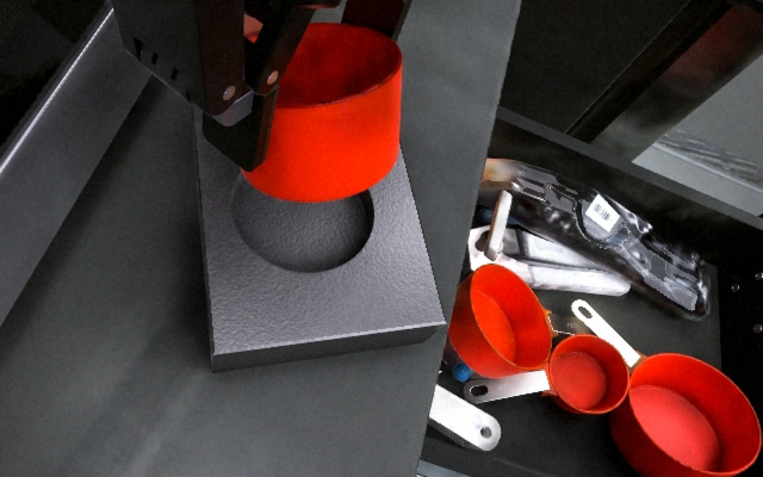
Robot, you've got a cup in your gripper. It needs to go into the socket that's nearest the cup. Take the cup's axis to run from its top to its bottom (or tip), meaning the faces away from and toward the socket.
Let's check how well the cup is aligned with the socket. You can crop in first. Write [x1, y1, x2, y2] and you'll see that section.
[80, 0, 460, 380]
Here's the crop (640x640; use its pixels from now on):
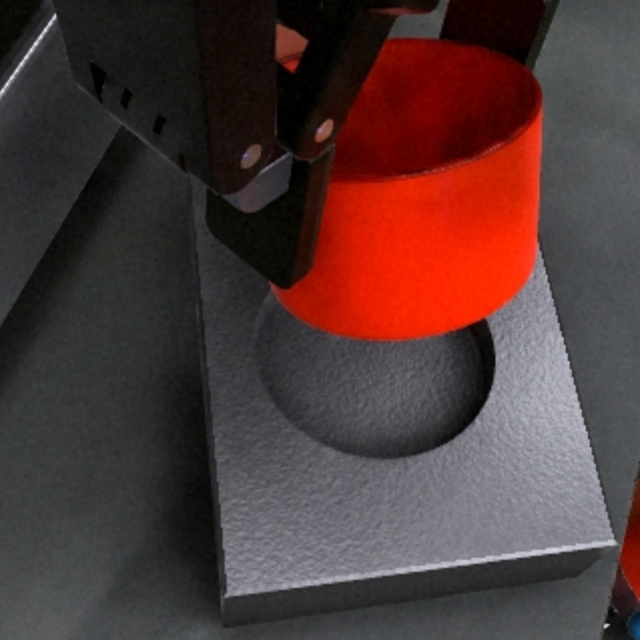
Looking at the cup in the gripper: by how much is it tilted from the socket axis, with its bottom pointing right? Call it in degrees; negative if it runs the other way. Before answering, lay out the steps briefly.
Bottom at [404, 263]
30 mm back along its center line: [387, 142]
If it were straight, that would be at [430, 181]
The difference has a component of 52.6 px left
At about 4.95 px/mm, that's 52.6 / 4.95 = 10.6 mm
Its top leans asin(10.6 / 30) = 21° that way, so its bottom points right
=> 21
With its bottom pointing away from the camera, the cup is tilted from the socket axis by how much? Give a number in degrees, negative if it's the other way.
-19
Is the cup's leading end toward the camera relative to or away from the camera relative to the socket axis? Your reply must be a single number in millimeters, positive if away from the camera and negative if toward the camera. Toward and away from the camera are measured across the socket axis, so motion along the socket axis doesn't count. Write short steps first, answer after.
Bottom at [404, 263], socket at [378, 346]
Gap along the axis ≈ 39.0 mm
Pushed straight in, it lands at [379, 344]
Its miss has a component of 2.0 px away from the camera
Scale that way ≈ 3.26 px/mm
Offset = 2.0 / 3.26 = 0.6 mm
=> 0.6
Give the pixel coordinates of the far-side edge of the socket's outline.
[407, 252]
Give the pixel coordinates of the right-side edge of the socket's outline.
[493, 382]
